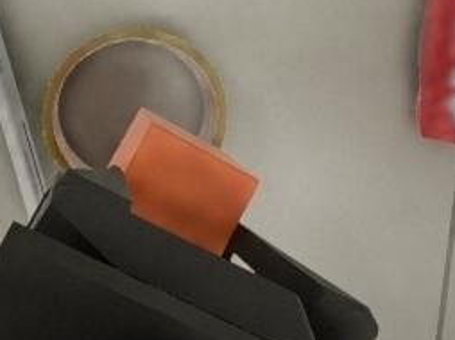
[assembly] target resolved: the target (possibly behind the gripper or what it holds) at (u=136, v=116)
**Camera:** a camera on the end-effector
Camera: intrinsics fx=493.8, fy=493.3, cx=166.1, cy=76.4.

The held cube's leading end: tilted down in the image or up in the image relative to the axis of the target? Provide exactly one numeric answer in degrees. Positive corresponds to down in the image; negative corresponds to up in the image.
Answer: 0
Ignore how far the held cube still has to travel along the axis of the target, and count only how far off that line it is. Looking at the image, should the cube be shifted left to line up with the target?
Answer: Yes
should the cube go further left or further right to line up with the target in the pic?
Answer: further left
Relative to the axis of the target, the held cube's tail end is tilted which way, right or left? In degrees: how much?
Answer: 0 degrees
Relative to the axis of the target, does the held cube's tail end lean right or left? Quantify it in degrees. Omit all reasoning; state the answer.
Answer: 0 degrees
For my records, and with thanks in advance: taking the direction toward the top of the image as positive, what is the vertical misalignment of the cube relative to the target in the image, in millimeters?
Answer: -27.9 mm
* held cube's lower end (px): [159, 176]
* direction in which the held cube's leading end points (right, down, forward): [-0.13, -0.06, 0.99]
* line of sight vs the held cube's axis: 16 degrees
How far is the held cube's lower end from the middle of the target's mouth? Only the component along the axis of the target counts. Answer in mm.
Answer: Unclear when looking along the axis: probably 0 to 8 mm. A side view would settle it.
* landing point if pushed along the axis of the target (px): [158, 173]
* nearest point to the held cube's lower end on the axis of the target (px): [137, 118]
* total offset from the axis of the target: 29.7 mm
